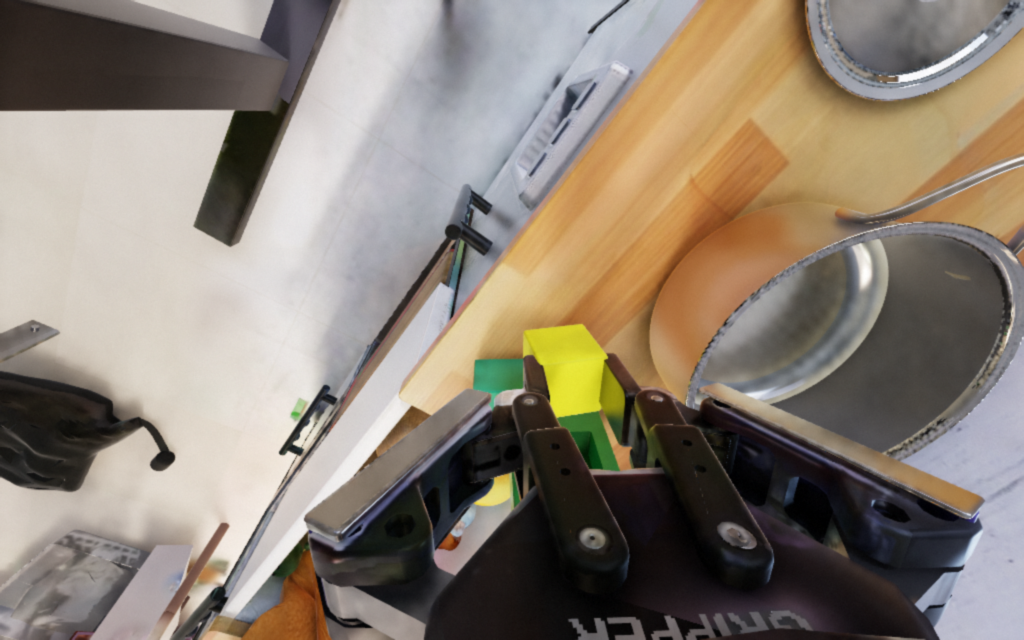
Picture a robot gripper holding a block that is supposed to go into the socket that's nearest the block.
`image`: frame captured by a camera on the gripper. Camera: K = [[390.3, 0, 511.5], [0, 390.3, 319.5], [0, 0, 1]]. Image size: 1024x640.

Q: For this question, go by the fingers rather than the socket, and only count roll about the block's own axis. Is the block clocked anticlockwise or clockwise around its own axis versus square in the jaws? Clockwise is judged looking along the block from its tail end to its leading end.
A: Anticlockwise

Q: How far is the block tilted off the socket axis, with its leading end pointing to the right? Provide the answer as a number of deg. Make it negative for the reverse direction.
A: 1

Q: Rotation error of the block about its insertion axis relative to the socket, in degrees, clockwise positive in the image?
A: -9

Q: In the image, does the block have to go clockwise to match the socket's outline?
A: Yes.

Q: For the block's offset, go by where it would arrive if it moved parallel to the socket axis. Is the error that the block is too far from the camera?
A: No

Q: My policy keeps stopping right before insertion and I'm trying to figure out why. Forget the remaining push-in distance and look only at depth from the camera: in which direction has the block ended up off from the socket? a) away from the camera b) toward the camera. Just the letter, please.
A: b

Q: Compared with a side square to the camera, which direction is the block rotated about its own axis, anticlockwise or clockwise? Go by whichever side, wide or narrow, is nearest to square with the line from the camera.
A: Anticlockwise

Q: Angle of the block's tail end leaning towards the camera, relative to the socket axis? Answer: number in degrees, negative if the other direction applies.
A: 0

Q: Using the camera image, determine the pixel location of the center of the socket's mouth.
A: [569, 452]

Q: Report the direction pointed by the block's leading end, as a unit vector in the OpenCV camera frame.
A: [0.00, 0.88, 0.47]

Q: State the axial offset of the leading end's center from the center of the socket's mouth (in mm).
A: 42 mm

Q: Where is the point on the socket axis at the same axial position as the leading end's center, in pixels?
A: [577, 389]

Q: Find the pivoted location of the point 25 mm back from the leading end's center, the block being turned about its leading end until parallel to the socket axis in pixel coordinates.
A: [564, 350]

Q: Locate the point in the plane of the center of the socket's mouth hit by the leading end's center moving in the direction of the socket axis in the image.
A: [553, 459]

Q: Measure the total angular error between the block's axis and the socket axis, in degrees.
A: 1 deg
